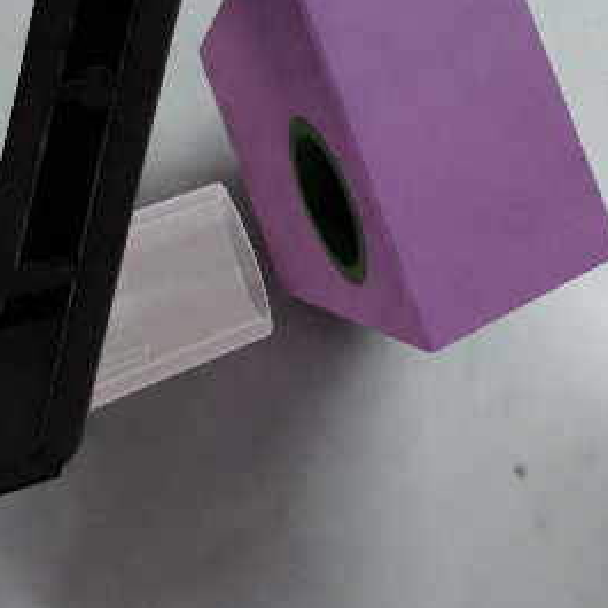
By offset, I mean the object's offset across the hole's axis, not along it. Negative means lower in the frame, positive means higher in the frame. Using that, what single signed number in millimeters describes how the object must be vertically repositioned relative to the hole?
+2 mm
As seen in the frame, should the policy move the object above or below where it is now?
Above
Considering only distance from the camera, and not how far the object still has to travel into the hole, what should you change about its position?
Move it farther from the camera
